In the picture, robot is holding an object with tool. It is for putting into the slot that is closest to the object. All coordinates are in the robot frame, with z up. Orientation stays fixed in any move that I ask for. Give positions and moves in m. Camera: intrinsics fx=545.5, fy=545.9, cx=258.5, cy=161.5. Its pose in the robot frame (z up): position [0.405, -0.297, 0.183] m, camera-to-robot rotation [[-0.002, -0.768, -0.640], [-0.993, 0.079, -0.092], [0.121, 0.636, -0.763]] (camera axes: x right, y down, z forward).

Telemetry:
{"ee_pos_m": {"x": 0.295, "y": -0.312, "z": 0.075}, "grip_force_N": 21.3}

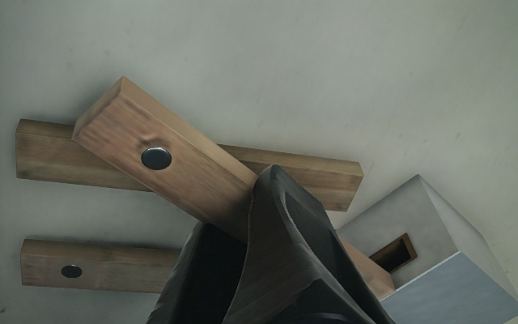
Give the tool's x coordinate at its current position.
0.295 m

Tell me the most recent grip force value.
21.3 N
